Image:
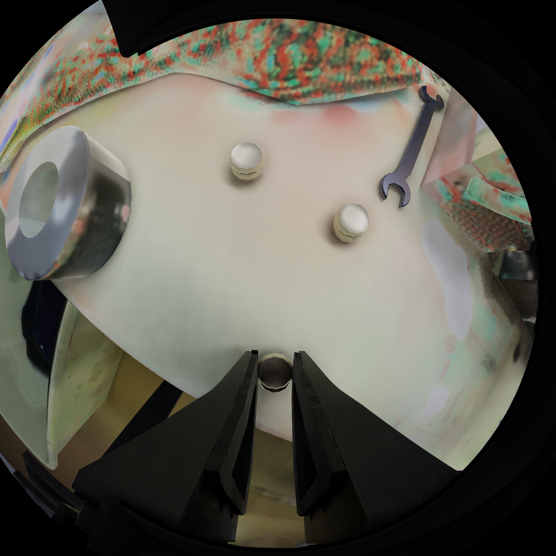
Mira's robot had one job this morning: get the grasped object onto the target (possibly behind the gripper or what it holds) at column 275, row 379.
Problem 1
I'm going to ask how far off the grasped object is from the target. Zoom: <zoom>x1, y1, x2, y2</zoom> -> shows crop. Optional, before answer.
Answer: <zoom>210, 330, 320, 440</zoom>
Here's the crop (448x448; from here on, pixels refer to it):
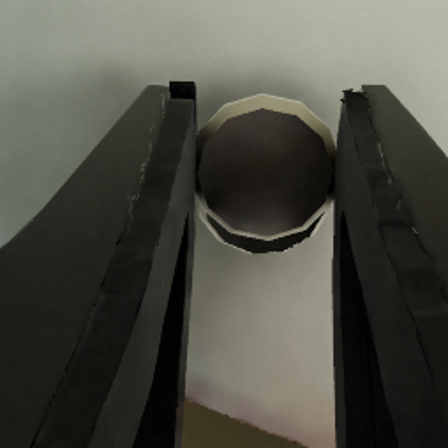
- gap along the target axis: 4.4 mm
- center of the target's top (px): [265, 203]
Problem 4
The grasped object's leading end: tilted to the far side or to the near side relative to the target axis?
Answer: far side
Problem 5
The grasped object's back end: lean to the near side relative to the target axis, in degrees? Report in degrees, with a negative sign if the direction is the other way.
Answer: 12
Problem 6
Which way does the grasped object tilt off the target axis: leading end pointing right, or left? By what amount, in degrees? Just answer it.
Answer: 2 degrees right
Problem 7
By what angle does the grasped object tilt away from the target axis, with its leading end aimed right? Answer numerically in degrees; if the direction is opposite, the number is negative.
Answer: 2
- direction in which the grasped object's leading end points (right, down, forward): [-0.02, 0.16, 0.99]
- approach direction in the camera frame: [-0.07, -0.04, 1.00]
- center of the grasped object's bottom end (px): [265, 163]
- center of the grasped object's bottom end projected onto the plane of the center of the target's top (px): [262, 147]
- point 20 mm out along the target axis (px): [278, 294]
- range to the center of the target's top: 11.2 cm
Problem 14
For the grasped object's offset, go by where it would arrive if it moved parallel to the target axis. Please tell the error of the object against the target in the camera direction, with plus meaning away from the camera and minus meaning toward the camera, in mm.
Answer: -7.4 mm
